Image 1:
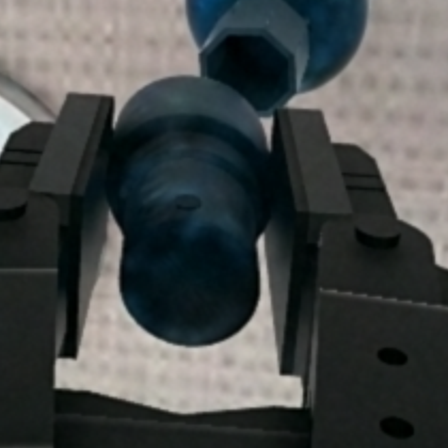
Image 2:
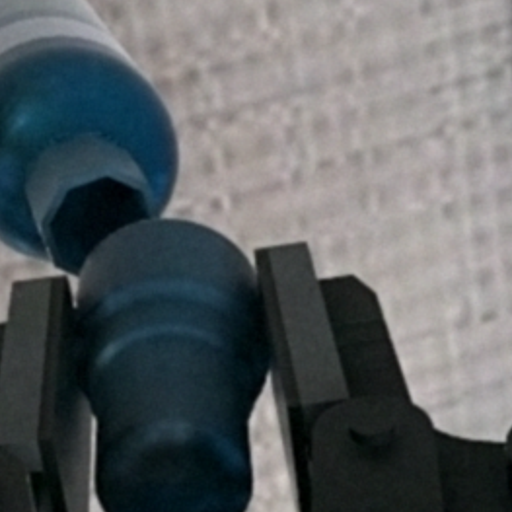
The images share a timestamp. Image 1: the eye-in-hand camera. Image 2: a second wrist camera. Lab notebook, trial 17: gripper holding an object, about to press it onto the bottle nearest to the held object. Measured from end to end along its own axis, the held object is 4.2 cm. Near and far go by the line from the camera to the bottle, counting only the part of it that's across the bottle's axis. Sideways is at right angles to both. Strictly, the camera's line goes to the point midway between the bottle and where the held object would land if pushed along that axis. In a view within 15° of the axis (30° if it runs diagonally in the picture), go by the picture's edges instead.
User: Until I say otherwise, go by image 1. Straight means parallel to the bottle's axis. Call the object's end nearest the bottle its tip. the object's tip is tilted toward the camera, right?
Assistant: no

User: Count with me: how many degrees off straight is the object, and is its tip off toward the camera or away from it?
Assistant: 8.9 degrees, away from the camera.

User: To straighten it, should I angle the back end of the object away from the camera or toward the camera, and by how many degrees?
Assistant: Away from the camera, 8.9 degrees

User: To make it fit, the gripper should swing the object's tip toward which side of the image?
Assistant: Right

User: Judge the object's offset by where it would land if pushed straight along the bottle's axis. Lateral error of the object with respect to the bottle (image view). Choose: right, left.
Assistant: Left

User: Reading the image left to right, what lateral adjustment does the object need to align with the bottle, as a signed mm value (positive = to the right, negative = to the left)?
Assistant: +4 mm
